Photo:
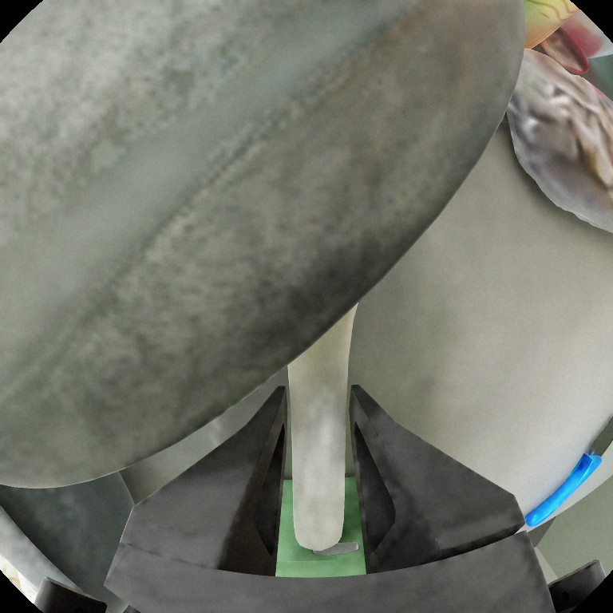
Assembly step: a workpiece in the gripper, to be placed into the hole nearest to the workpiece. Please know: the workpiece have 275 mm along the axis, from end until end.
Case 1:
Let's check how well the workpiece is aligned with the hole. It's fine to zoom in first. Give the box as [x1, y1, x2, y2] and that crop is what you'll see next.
[250, 450, 390, 590]
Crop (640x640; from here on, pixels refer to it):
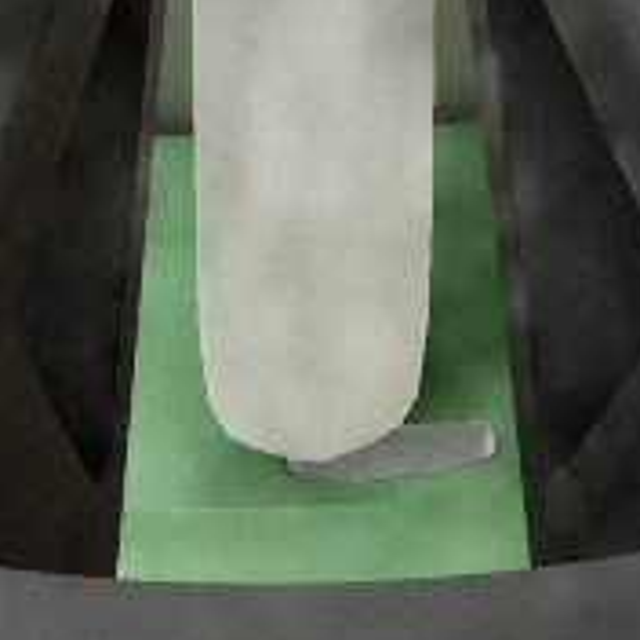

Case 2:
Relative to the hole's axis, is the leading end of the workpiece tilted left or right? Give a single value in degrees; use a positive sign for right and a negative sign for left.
-0.3

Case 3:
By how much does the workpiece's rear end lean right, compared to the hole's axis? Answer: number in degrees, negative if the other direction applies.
0.3

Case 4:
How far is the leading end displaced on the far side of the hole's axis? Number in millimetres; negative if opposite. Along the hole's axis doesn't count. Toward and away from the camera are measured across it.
0.1

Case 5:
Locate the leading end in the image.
(313, 437)

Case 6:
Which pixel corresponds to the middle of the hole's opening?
(391, 451)

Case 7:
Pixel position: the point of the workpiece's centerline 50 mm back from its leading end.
(314, 197)

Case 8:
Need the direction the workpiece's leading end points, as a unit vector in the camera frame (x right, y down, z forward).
[0.02, 0.99, 0.15]

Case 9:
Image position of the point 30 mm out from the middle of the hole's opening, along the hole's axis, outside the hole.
(400, 327)

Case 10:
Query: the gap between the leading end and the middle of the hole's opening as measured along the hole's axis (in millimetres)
3.4 mm

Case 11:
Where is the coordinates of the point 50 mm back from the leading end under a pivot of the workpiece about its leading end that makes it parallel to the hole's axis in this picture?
(312, 201)

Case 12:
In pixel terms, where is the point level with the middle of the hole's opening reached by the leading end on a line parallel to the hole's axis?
(313, 449)
